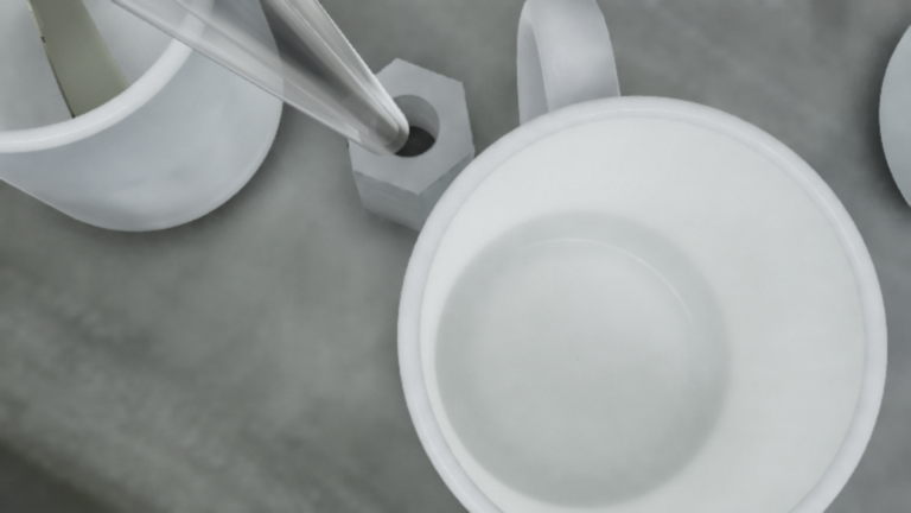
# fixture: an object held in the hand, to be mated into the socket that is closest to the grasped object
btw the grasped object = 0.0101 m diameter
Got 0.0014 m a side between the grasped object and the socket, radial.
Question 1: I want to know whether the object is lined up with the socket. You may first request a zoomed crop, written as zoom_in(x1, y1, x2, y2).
zoom_in(290, 20, 500, 230)
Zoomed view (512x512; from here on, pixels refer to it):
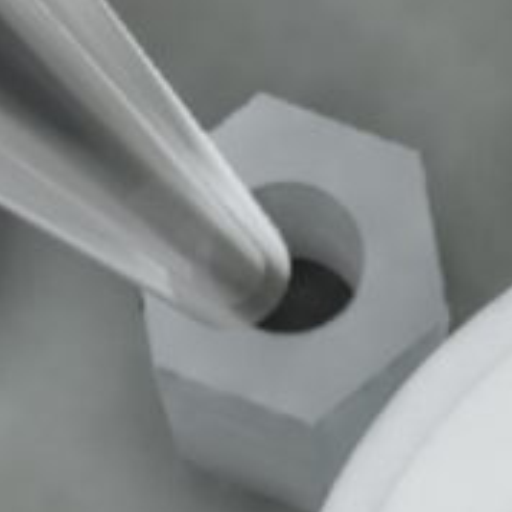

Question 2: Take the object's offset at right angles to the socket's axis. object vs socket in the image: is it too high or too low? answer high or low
low

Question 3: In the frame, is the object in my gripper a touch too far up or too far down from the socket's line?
down

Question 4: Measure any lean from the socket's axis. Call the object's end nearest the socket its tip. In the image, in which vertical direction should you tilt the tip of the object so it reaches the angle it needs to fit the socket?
Down

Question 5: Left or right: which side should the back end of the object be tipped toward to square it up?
Right

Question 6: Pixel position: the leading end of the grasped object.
(228, 268)

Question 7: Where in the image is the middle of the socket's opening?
(286, 257)

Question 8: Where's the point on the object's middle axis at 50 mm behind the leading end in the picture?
(162, 209)

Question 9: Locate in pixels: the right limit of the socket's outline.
(365, 257)

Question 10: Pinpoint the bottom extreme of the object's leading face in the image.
(228, 330)

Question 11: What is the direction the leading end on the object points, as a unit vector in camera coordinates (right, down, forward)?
[0.02, -0.03, 1.00]

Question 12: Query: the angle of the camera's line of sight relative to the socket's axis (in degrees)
14 degrees

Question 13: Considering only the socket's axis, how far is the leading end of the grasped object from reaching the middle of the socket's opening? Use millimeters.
Unclear when looking along the axis: roughly 0 to 7 mm. A look from the side would help.

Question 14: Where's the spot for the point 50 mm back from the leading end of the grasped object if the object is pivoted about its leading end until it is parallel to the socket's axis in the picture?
(196, 77)

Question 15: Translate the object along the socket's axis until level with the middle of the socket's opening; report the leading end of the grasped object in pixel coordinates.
(228, 271)

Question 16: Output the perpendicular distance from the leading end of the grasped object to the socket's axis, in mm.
5 mm
